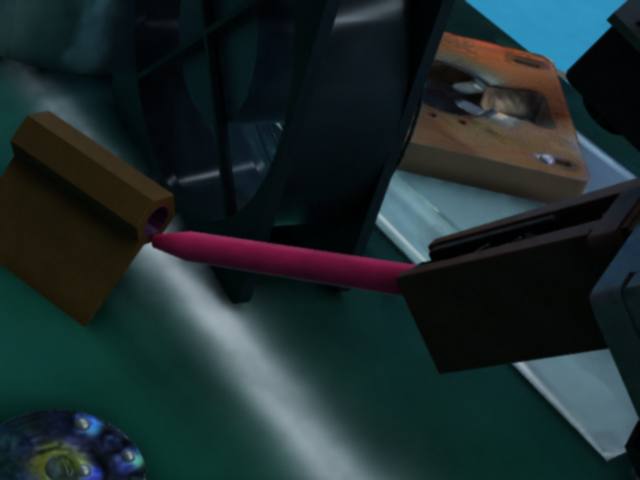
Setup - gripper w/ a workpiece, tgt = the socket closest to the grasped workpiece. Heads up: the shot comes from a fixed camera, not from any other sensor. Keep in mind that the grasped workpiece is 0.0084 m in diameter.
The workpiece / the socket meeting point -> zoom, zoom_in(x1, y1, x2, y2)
zoom_in(110, 190, 270, 350)
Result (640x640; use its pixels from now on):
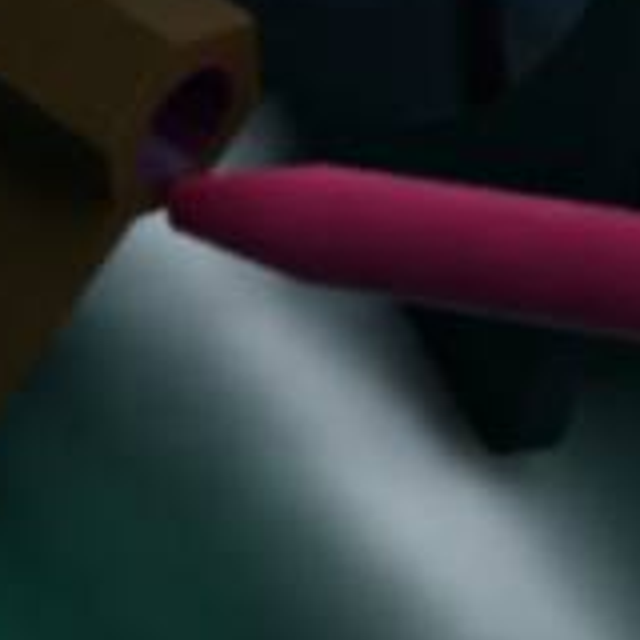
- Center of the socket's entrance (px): (186, 123)
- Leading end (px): (183, 204)
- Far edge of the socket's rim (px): (211, 141)
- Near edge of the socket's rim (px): (160, 105)
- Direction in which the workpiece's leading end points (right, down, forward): [-0.87, -0.12, 0.48]
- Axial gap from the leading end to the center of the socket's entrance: 2 mm
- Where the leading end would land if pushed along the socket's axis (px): (164, 192)
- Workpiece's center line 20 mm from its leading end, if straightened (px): (396, 352)
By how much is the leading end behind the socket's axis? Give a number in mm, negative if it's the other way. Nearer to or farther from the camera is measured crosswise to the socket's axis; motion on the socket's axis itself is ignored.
3
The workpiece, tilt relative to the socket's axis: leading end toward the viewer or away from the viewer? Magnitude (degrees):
12.4° away
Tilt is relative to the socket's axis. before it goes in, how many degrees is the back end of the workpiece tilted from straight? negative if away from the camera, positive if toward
+12.4°
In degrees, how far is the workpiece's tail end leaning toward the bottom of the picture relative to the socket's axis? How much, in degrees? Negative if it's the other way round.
-20.8
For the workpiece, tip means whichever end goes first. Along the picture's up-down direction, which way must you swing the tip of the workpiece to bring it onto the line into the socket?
Upward
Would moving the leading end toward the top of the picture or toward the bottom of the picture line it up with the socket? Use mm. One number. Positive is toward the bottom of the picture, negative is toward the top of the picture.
-5
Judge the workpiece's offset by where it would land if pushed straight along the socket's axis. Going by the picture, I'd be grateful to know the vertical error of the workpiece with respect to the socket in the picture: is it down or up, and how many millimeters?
Down, 5 mm
